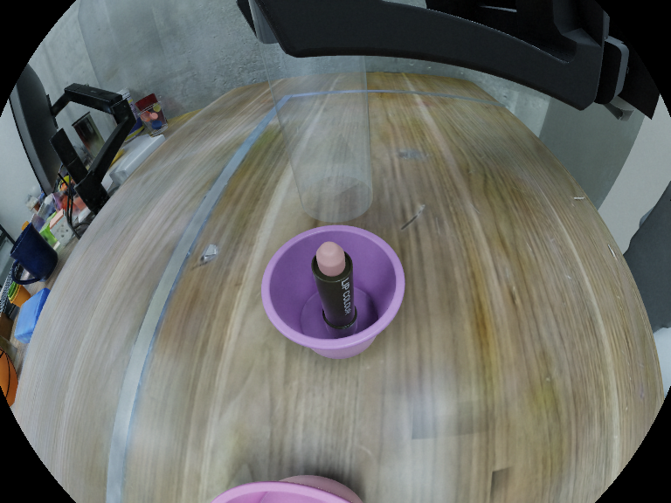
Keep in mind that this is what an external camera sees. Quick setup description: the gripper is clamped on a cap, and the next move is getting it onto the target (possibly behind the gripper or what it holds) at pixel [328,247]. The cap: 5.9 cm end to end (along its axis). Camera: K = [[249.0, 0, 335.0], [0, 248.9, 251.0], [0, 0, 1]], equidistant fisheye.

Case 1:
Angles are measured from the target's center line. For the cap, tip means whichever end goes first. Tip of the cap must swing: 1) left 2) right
1
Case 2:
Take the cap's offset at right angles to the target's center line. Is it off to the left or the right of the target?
right
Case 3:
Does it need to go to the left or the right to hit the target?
left
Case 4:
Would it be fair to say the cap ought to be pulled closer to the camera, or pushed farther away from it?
pushed
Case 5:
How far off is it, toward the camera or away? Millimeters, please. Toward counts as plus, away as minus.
+1.1 mm
